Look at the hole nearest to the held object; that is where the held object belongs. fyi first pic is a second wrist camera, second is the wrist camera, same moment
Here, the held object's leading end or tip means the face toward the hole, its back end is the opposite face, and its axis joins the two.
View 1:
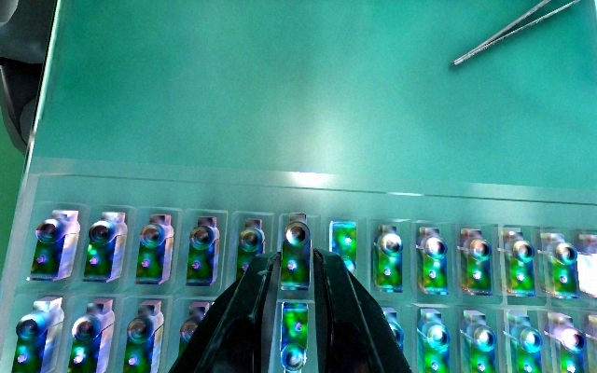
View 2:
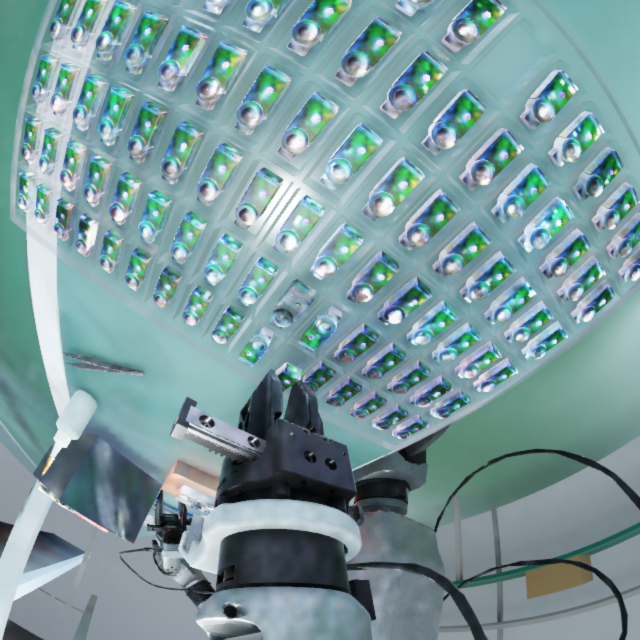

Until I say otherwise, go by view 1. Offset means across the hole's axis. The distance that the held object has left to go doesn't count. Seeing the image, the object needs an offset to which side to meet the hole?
The right
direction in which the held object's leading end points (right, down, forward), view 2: [0.15, -0.71, 0.68]
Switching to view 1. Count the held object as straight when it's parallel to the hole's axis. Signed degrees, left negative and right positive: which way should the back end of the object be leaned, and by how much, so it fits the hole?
+3°
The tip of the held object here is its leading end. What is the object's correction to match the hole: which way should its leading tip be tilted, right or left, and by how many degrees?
Left, 3 degrees
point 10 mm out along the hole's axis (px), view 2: [282, 377]
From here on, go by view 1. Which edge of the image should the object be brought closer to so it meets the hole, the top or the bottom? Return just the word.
bottom
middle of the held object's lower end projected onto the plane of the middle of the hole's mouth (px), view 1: [296, 246]
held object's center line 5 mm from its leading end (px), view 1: [296, 249]
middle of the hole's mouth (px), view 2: [285, 366]
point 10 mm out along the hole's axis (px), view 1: [299, 259]
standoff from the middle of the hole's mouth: 5 mm
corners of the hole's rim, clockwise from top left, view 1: [279, 212], [321, 214], [317, 298], [273, 296]
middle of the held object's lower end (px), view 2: [282, 375]
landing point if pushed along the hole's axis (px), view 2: [284, 370]
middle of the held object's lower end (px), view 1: [296, 248]
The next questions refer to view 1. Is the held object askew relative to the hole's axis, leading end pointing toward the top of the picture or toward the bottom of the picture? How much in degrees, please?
down, 6°
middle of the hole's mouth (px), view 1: [298, 254]
